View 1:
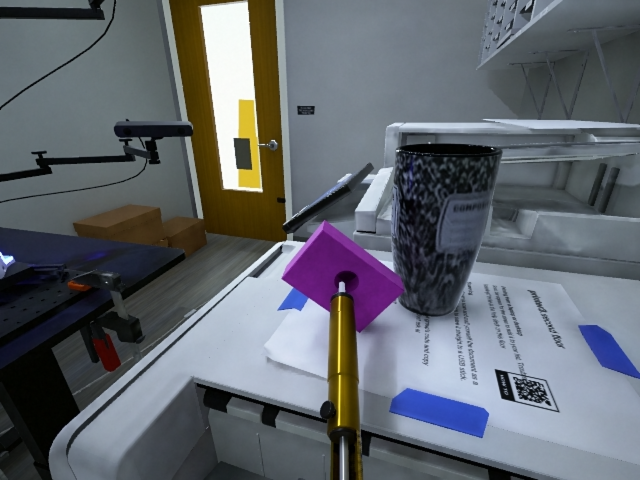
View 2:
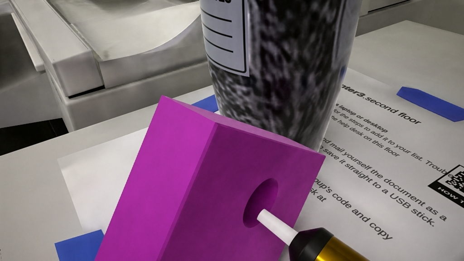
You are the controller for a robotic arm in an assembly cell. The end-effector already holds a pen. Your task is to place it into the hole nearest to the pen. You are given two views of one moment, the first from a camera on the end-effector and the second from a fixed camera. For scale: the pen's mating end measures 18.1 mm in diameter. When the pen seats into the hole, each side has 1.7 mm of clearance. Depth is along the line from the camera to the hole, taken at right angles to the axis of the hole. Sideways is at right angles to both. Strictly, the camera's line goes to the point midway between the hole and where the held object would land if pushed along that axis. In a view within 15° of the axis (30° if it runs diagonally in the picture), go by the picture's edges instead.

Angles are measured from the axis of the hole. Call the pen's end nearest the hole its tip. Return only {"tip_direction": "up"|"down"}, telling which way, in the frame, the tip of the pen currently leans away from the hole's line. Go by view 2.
{"tip_direction": "up"}
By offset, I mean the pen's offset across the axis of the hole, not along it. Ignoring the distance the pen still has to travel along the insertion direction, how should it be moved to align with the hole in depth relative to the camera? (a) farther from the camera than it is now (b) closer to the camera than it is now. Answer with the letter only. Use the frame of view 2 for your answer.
a
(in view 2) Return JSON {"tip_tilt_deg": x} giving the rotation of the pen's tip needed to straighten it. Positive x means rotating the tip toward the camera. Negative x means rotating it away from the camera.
{"tip_tilt_deg": -9}
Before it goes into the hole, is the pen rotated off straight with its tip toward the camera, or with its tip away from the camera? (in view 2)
It's rotated with its tip toward the camera.
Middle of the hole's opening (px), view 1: (346, 281)
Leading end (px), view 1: (341, 283)
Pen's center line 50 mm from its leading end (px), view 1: (342, 329)
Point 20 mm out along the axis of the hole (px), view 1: (346, 294)
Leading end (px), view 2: (261, 214)
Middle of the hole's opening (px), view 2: (261, 203)
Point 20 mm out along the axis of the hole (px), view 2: (305, 231)
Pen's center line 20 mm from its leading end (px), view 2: (306, 249)
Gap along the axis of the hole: 3.1 mm
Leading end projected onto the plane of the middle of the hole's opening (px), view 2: (254, 210)
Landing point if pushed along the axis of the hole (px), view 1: (341, 281)
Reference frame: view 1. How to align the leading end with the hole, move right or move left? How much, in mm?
Right, 4.0 mm
